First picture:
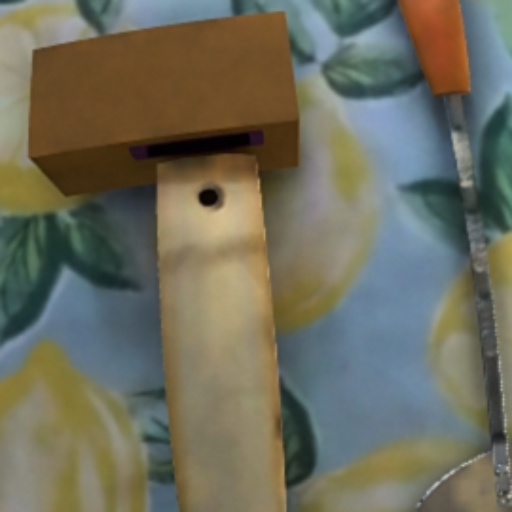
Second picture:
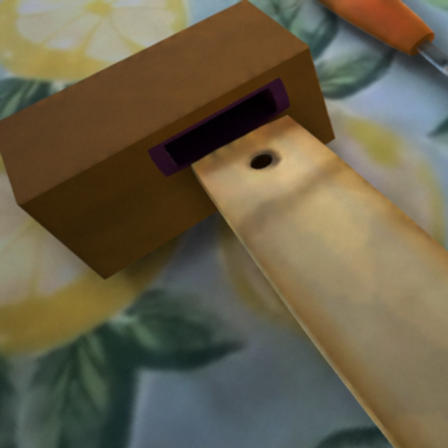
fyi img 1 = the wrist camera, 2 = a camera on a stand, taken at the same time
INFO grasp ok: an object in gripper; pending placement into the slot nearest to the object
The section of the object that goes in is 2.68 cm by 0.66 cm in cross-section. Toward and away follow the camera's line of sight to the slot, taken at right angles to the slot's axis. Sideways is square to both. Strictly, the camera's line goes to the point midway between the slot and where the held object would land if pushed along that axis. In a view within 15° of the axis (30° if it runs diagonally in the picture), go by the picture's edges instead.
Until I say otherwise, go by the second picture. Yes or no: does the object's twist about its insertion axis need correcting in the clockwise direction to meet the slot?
No
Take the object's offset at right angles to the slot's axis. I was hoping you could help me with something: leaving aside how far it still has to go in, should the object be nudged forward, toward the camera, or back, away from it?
forward
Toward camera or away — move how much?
6.2 mm toward the camera.
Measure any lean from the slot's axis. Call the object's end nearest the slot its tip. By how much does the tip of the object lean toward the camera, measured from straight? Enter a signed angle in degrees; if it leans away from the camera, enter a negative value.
-4°
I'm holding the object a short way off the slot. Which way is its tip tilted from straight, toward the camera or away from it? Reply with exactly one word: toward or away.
away
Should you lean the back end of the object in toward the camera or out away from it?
away
